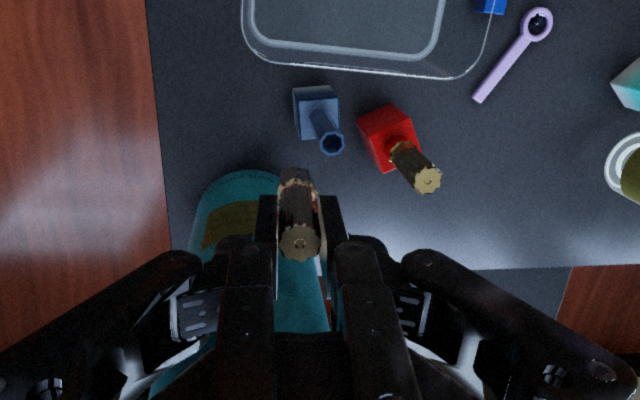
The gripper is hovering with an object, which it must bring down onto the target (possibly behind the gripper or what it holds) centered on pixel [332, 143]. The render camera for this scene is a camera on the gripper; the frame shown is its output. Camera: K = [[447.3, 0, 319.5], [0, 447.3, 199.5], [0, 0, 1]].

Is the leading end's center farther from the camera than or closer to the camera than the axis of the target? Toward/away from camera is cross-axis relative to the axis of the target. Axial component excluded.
farther
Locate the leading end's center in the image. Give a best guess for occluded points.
[295, 183]
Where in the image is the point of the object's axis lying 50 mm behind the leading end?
[299, 239]
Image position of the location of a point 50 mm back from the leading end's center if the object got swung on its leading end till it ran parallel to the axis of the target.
[307, 237]
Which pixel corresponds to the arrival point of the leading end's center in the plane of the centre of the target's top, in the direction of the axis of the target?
[290, 161]
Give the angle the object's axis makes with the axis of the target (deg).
3.2°
